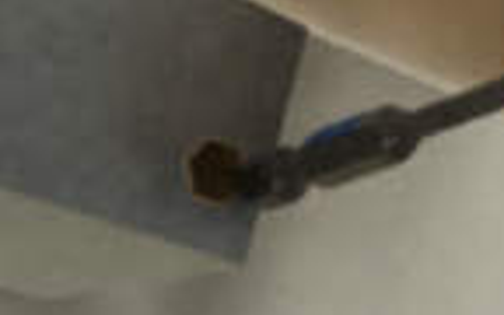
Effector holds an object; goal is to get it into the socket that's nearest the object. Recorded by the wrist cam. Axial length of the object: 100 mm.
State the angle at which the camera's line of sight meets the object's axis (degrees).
38°
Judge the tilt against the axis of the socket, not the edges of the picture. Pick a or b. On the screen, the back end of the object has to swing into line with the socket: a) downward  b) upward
a
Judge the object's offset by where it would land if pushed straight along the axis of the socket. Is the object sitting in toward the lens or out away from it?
out
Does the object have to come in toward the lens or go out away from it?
in
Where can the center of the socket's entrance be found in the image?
(216, 171)
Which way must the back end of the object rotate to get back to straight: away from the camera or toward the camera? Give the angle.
Away from the camera, 2°
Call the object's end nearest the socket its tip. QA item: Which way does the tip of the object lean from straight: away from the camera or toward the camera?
The tip leans 2° away from the camera.
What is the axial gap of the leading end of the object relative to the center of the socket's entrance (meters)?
0.0016 m
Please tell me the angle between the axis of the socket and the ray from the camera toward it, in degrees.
38°
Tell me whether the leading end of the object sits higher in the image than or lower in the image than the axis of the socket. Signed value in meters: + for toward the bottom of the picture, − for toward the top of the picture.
0.0026
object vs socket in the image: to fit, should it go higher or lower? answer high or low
high
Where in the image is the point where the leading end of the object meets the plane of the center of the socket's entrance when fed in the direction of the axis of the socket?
(248, 186)
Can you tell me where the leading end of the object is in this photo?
(257, 185)
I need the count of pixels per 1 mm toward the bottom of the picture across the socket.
8.2
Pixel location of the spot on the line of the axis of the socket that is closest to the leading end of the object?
(225, 169)
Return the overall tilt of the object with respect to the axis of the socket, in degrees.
7°
